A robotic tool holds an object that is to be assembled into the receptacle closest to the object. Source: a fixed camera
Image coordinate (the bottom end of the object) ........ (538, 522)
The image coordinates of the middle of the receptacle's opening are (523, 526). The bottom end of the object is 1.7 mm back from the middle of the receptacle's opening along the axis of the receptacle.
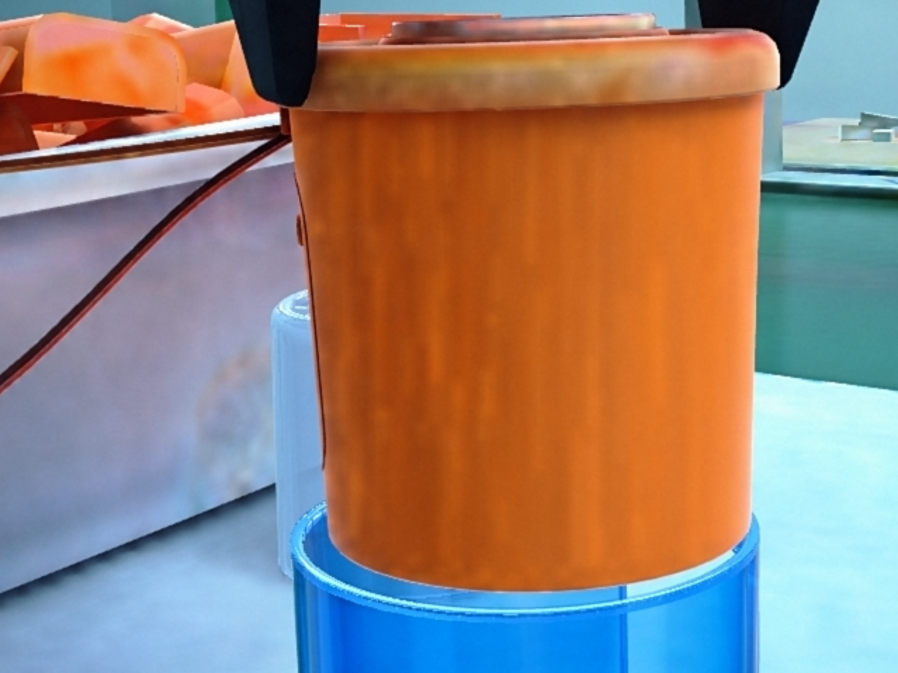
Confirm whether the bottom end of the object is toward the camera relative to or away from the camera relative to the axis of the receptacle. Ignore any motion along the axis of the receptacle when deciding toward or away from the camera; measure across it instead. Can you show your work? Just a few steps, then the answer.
Bottom at (538, 522), receptacle at (523, 526)
Gap along the axis ≈ 1.7 mm
Pushed straight in, it lands at (539, 536)
Its miss has a component of 10.6 px toward the camera
Scale that way ≈ 2.75 px/mm
Offset = 10.6 / 2.75 = 3.9 mm
Answer: Toward

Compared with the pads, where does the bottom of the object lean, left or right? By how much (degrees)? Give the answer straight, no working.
Right, 1°

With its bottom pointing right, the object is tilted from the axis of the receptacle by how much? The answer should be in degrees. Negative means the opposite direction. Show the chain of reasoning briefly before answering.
Bottom at (538, 522)
50 mm back along its center line: (525, 98)
If it were straight, that would be at (527, 99)
The difference has a component of 1.6 px left
At about 8.76 px/mm, that's 1.6 / 8.76 = 0.2 mm
Its back end leans asin(0.2 / 50) = 0° that way
Answer: 0

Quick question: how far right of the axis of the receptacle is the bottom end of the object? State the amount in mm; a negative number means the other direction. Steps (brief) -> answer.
Bottom at (538, 522), receptacle at (523, 526)
Gap along the axis ≈ 1.7 mm
Pushed straight in, it lands at (539, 536)
Its miss has a component of 15.0 px right
Scale that way ≈ 8.41 px/mm
Offset = 15.0 / 8.41 = 1.8 mm
Answer: +1.8

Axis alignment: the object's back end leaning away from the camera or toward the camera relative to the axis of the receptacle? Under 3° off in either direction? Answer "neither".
neither

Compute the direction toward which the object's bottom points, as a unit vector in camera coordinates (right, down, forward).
[0.03, 0.99, 0.11]

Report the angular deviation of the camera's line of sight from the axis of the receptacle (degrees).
71°

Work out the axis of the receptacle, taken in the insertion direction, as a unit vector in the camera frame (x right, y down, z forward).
[0.03, 0.99, 0.14]
